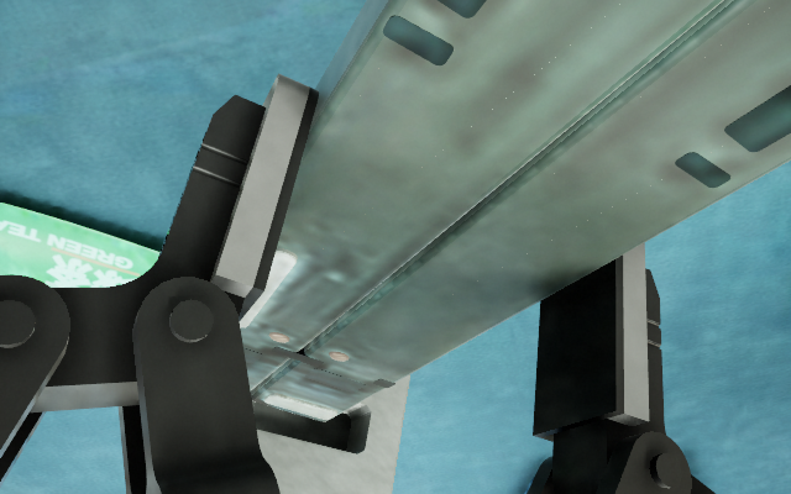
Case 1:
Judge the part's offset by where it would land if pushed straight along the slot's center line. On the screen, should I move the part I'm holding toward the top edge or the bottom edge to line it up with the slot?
bottom
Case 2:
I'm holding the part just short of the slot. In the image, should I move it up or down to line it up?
down
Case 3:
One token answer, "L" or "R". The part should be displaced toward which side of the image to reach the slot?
R
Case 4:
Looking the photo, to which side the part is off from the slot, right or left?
Left
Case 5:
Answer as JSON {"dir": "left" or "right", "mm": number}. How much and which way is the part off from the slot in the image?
{"dir": "left", "mm": 16}
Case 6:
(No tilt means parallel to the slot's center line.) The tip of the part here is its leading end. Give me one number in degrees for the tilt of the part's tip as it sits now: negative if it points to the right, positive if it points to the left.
+3°
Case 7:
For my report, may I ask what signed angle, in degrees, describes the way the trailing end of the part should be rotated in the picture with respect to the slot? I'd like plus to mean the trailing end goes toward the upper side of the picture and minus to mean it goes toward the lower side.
-3°
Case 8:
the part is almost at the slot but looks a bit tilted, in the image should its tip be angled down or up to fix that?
its tip should be angled up.
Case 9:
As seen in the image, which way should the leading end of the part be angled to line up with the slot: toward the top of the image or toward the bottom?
top
